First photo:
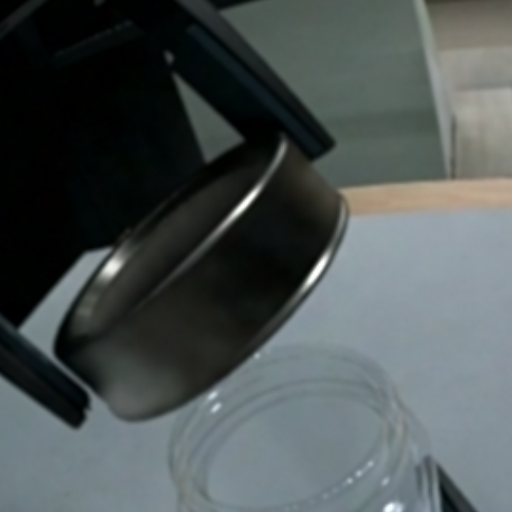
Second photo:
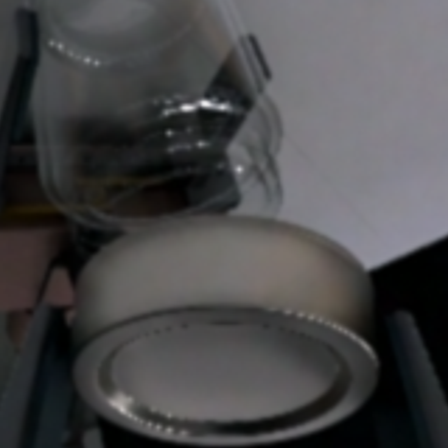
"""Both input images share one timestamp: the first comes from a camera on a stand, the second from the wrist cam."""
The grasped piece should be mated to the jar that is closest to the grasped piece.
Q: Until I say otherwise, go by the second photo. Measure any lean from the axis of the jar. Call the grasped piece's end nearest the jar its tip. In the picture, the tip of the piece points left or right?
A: right
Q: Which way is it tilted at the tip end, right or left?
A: right
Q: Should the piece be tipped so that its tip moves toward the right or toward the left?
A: Its tip should move toward the left.
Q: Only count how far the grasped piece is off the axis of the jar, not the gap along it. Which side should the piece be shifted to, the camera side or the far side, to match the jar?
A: The far side, 11 mm.
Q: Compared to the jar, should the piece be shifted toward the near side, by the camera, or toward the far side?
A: Toward the far side, 11 mm.
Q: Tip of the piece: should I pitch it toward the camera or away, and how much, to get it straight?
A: Toward, 18°
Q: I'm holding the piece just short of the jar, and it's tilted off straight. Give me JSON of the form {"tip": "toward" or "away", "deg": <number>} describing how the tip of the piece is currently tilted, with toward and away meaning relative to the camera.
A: {"tip": "away", "deg": 18}
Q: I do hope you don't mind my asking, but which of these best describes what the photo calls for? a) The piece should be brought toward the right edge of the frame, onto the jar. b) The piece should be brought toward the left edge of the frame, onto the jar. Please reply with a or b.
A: b
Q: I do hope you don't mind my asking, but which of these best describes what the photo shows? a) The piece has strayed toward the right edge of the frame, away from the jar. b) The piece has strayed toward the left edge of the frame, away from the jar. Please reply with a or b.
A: a
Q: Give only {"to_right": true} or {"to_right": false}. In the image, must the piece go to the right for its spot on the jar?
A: {"to_right": false}
